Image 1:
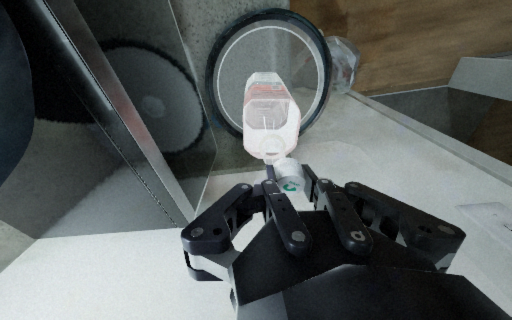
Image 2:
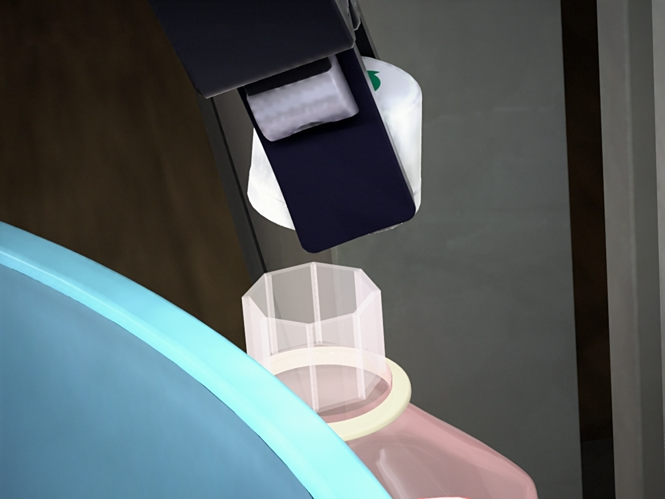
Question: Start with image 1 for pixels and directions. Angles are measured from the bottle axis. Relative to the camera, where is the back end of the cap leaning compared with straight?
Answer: Away from the camera
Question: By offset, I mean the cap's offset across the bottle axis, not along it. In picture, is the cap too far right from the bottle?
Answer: Yes
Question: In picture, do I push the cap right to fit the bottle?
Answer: No
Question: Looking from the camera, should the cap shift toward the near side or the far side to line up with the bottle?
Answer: Near side
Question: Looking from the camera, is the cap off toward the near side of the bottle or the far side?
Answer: Far side
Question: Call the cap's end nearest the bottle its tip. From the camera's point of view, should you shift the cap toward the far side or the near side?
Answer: The near side
